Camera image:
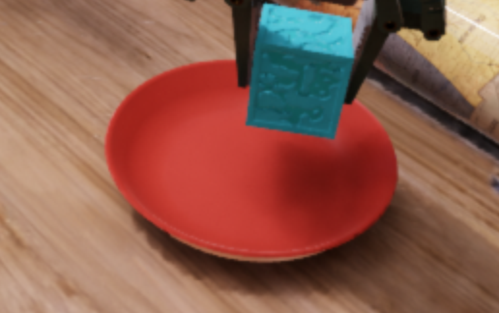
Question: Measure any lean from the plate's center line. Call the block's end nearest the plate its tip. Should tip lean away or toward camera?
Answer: away
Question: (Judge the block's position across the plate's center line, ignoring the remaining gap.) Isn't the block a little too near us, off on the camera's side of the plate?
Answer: No
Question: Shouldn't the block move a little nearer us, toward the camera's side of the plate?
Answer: Yes
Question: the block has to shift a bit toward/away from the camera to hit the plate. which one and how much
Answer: toward, 12.5 mm
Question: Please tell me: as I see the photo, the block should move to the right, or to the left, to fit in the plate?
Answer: To the left
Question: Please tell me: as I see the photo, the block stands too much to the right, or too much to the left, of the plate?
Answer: Too much to the right
